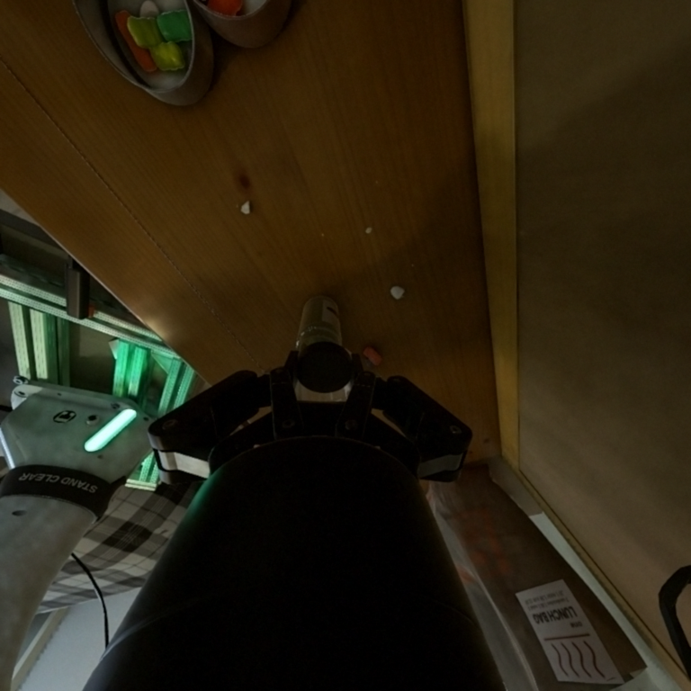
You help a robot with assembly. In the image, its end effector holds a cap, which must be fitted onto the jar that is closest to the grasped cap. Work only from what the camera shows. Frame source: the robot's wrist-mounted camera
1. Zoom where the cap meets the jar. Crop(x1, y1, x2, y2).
crop(260, 290, 370, 400)
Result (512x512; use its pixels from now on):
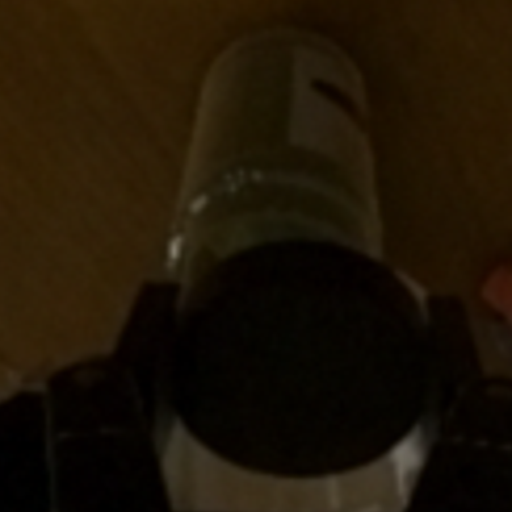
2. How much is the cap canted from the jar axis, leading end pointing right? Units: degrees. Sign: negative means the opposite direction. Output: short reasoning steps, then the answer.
Leading end at (302, 342)
10 mm back along its center line: (299, 380)
If it were straight, that would be at (301, 379)
The difference has a component of 1.5 px left
At about 6.03 px/mm, that's 1.5 / 6.03 = 0.2 mm
Its back end leans asin(0.2 / 10) = 1° that way, so its leading end points right
Final answer: 1
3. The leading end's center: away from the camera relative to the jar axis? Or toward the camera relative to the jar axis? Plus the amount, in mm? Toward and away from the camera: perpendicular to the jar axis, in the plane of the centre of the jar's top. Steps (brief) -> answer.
Leading end at (302, 342), jar at (273, 297)
Gap along the axis ≈ 16.1 mm
Pushed straight on, it lands at (303, 290)
Its miss has a component of 8.8 px toward the camera
Scale that way ≈ 4.33 px/mm
Offset = 8.8 / 4.33 = 2.0 mm
Final answer: toward, 2.0 mm
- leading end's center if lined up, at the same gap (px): (270, 350)
